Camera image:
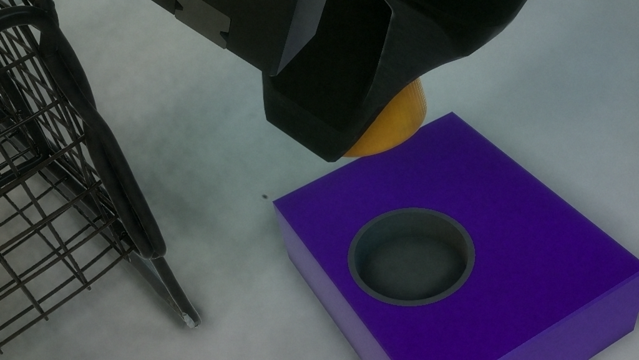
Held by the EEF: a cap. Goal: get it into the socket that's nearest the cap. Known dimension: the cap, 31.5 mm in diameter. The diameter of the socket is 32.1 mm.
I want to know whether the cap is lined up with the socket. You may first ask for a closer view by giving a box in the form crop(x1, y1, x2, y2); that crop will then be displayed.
crop(260, 30, 580, 350)
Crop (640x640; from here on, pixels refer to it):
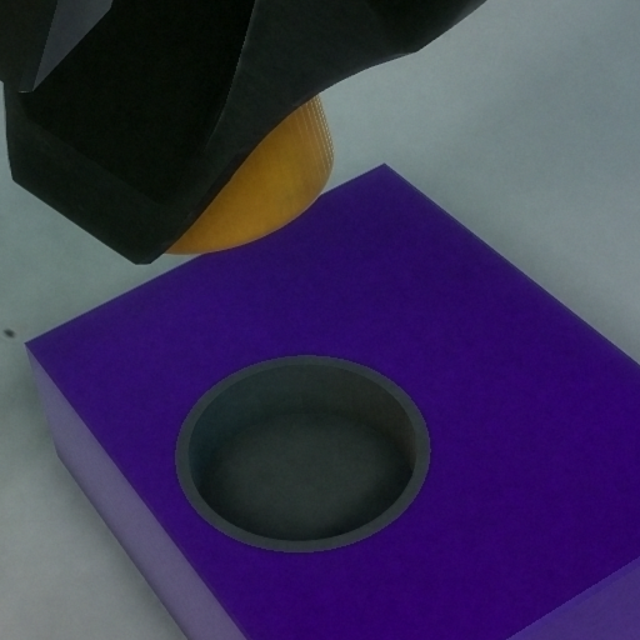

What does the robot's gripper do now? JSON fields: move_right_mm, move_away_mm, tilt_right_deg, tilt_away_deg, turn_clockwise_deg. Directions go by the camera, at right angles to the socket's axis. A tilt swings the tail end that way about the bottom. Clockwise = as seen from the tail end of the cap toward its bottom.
{"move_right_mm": 6.8, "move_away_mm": -15.4, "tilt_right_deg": 7, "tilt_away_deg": -5, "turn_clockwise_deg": 0}
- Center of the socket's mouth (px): x=300, y=447
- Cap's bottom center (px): x=216, y=180
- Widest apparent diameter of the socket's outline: 229 px
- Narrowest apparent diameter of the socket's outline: 176 px
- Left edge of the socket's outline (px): x=188, y=460
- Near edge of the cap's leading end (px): x=222, y=252
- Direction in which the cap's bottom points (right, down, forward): [0.27, 0.75, 0.60]
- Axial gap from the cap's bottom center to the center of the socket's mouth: 37.5 mm
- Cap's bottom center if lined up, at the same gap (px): x=280, y=251
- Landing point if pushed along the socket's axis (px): x=244, y=373
